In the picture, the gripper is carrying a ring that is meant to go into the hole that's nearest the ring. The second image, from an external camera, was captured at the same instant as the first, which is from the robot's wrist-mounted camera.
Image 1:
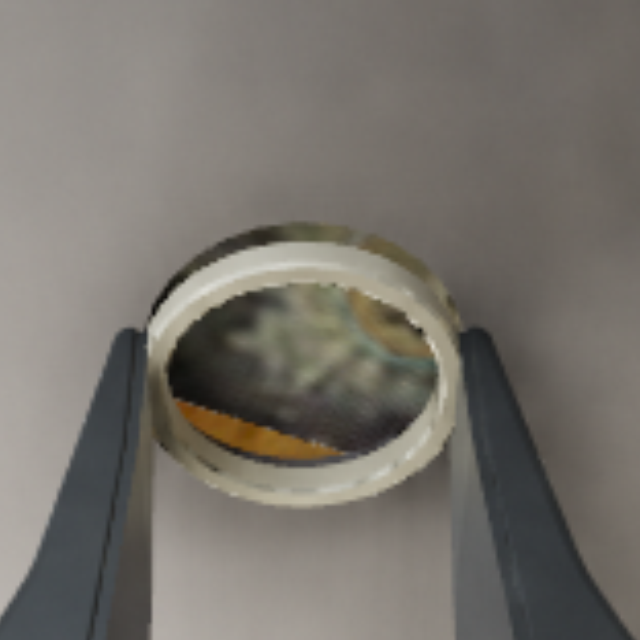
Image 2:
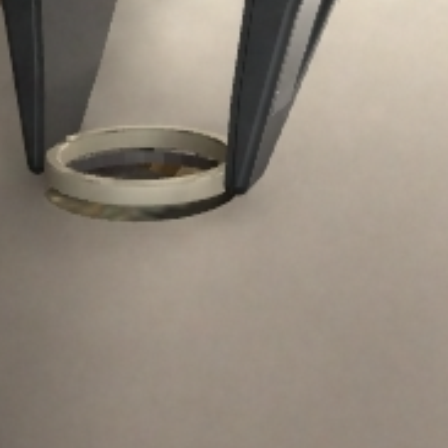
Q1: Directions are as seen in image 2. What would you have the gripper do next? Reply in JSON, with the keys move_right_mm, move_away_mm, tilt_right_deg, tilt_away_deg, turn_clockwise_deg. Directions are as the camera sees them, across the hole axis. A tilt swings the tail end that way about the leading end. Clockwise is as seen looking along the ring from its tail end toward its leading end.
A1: {"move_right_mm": -0.2, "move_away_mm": -0.2, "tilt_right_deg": -1, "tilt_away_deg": -2, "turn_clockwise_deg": 0}
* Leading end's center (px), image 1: (302, 368)
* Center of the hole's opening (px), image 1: (303, 354)
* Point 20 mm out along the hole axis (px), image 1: (308, 506)
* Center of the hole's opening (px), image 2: (139, 183)
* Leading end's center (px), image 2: (141, 172)
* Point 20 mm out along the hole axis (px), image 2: (141, 58)
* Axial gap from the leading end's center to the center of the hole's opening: 1.8 mm
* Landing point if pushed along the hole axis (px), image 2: (141, 183)
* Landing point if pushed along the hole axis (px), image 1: (302, 356)
